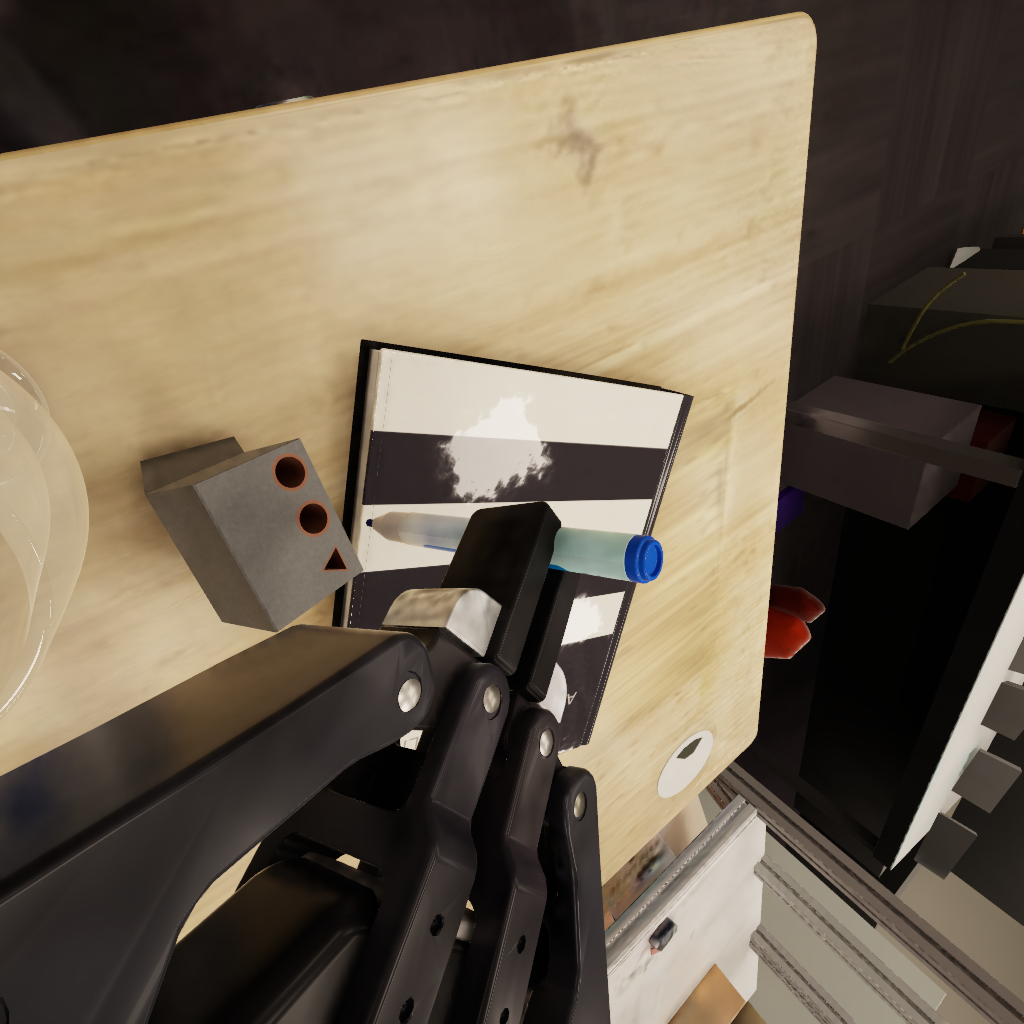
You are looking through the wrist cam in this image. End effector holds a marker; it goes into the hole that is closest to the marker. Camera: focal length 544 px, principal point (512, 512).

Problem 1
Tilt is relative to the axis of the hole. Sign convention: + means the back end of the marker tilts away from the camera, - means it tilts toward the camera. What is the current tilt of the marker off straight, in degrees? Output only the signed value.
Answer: -2

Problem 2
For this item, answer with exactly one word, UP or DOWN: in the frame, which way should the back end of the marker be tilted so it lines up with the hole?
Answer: UP

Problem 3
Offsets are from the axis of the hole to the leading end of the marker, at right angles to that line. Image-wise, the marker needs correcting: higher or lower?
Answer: Higher

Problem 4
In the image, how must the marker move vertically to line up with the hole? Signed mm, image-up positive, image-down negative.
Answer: +2 mm
